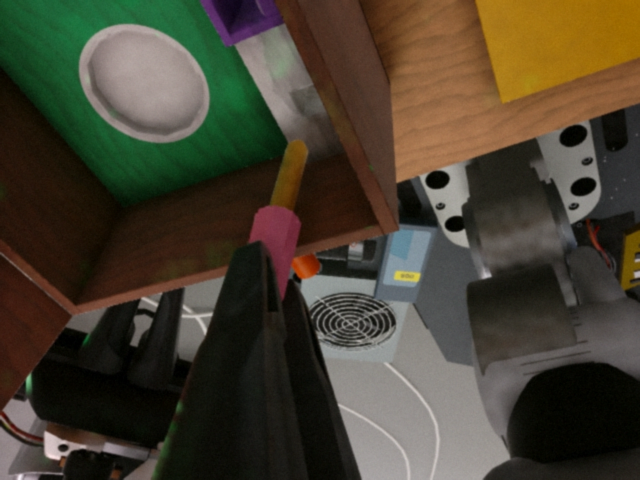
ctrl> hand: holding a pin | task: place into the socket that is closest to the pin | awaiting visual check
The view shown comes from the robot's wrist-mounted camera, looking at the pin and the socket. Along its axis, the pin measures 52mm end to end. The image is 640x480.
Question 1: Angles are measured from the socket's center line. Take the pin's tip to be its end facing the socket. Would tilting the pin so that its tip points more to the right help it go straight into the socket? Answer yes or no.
no
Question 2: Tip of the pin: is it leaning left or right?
Right.
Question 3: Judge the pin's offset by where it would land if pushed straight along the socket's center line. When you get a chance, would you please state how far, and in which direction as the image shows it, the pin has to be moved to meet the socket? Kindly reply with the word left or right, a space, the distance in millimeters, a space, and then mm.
right 1.2 mm
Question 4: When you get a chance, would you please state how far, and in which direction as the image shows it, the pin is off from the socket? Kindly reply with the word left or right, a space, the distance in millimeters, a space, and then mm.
left 1.2 mm
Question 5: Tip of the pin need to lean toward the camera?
No
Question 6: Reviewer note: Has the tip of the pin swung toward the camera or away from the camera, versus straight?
The tip has swung 7.5° toward the camera.
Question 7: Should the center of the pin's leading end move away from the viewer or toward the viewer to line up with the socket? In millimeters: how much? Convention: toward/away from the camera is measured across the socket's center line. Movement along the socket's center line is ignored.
9.5 mm toward
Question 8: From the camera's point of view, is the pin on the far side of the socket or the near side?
The far side
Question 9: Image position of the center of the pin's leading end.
(298,143)
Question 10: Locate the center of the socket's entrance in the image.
(309,100)
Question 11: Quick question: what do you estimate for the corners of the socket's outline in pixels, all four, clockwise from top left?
(290,92), (317,82), (329,107), (302,116)
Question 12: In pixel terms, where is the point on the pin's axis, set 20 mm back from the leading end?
(285,193)
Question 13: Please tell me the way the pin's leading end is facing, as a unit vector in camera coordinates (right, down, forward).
[0.15, -0.77, 0.62]
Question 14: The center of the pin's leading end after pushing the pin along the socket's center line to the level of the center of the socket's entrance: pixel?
(301,128)
